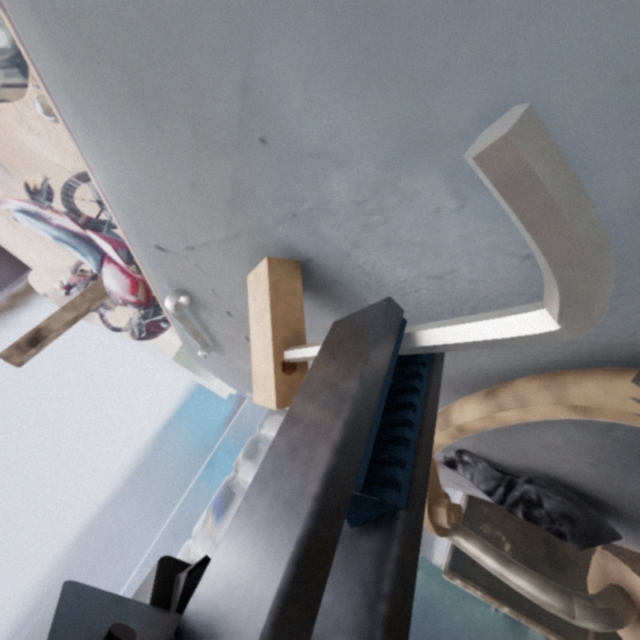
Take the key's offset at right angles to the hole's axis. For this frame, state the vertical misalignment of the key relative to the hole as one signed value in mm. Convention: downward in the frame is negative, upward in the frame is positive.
+5.6 mm
